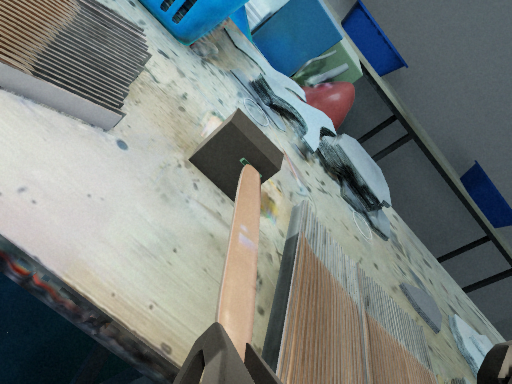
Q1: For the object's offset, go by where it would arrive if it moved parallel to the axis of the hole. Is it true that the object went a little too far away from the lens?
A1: No
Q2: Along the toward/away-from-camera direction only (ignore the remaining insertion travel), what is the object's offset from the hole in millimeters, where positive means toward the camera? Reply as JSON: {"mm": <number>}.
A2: {"mm": 4.2}
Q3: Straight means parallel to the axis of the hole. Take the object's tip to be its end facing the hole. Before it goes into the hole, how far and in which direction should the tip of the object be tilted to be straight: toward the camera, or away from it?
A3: 6° toward the camera
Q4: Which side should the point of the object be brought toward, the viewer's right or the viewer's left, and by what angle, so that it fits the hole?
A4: The viewer's right, 6°
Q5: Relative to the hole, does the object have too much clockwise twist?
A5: No.
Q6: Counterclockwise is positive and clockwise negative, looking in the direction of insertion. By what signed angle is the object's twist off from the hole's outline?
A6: +5°
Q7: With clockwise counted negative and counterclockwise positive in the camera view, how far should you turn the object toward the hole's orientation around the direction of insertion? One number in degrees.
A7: -5°
